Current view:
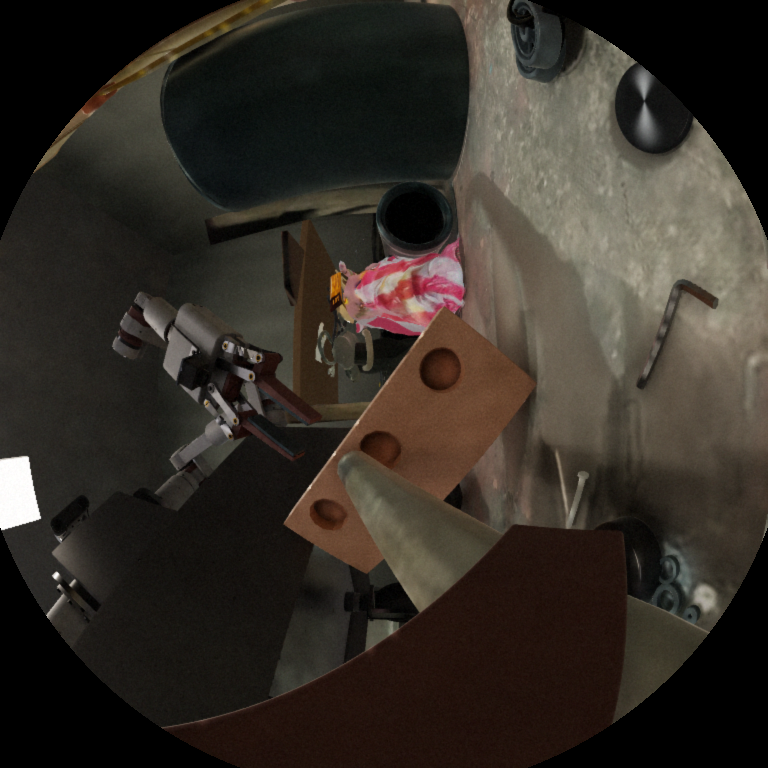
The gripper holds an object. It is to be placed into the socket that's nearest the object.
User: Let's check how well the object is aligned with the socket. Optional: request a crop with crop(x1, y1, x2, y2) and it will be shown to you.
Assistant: crop(250, 420, 420, 590)
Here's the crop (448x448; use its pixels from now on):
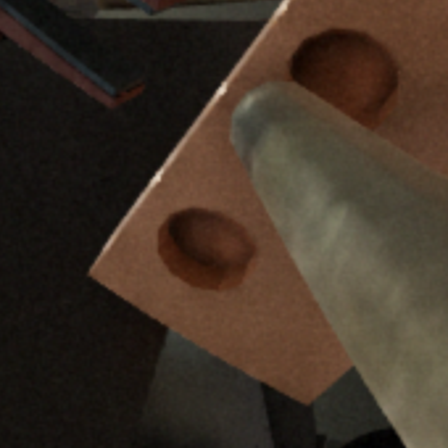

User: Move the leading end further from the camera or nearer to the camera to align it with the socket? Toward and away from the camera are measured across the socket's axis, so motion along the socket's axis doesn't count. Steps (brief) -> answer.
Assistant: Leading end at (277, 127), socket at (342, 83)
Gap along the axis ≈ 8.4 mm
Pushed straight in, it lands at (282, 114)
Its miss has a component of 45.6 px further from the camera
Scale that way ≈ 3.14 px/mm
Offset = 45.6 / 3.14 = 14.5 mm
Final answer: Nearer

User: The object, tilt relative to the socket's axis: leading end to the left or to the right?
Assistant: Left

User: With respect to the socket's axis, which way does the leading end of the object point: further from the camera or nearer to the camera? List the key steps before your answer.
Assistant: Leading end at (277, 127)
50 mm back along its center line: (318, 177)
If it were straight, that would be at (245, 221)
The difference has a component of 52.2 px nearer to the camera
At about 3.79 px/mm, that's 52.2 / 3.79 = 13.8 mm
Its rear end leans asin(13.8 / 50) = 16° that way, so its leading end points further from the camera
Final answer: Further

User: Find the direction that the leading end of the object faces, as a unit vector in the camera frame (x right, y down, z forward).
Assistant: [-0.27, 0.06, 0.96]

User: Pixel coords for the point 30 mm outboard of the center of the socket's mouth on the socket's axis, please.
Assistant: (334, 128)

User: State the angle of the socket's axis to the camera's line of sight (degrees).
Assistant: 22°

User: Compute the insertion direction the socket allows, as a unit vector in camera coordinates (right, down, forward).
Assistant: [0.05, -0.14, 0.99]

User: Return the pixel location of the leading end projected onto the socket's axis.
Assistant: (340, 95)
